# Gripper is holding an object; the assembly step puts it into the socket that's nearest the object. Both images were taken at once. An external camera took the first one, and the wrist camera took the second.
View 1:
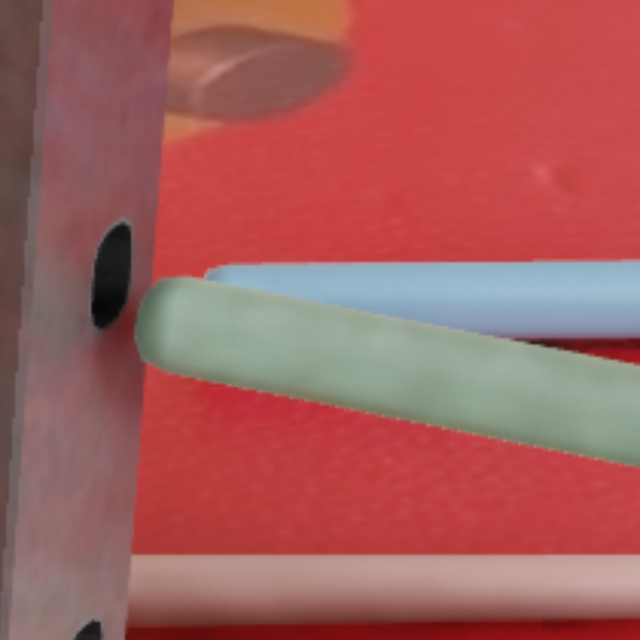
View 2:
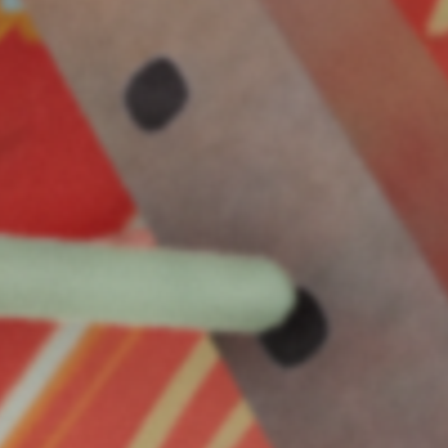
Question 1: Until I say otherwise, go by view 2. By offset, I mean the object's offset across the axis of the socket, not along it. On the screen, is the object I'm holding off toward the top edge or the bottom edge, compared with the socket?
top
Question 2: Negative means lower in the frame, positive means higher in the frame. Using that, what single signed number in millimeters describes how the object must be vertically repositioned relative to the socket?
-2 mm
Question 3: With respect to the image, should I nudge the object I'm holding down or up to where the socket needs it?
down
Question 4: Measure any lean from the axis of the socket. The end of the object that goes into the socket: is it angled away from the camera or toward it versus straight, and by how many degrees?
Toward the camera, 12.9°
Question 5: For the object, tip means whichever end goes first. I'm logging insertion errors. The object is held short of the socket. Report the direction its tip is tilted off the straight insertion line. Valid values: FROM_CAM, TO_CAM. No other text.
TO_CAM
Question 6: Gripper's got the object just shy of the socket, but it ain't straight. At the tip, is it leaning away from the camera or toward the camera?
Toward
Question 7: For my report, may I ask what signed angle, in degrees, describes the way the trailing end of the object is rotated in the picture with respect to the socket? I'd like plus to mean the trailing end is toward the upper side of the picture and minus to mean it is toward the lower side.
-6.2°
